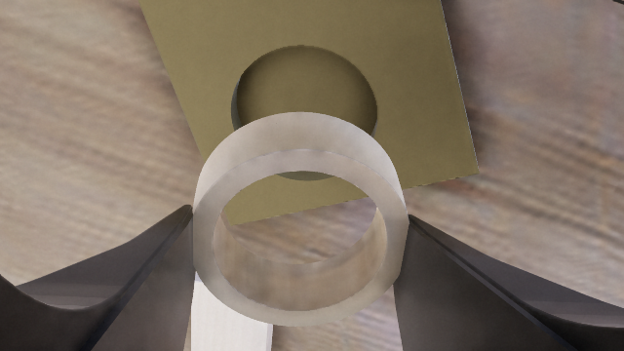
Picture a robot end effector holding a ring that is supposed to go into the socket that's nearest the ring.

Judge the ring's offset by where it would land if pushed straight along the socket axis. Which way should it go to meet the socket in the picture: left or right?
Left
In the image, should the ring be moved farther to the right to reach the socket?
No
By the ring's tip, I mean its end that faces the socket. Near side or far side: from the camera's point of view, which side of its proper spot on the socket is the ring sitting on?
Near side
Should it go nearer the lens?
No
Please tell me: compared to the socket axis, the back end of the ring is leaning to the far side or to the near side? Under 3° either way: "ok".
ok
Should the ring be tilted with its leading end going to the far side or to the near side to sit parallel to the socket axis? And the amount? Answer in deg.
Far side, 1°
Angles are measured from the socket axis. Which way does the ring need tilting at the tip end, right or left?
Right
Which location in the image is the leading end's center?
[298, 201]
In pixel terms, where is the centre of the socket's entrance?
[303, 116]
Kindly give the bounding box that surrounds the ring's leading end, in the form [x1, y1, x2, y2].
[196, 111, 399, 279]
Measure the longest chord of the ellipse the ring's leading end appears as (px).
203 px
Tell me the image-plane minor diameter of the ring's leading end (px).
168 px
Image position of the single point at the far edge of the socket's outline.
[287, 178]
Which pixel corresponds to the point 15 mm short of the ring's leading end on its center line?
[300, 245]
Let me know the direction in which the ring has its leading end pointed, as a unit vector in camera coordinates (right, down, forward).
[-0.04, -0.52, 0.85]
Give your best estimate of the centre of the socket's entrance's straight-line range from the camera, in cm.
23.1 cm
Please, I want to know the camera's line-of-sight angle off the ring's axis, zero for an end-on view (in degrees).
34°
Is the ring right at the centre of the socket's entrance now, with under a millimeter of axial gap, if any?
No
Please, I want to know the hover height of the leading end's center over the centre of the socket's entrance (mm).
81.3 mm
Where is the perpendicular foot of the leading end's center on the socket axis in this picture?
[260, 264]
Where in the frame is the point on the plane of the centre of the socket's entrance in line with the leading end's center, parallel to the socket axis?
[331, 68]
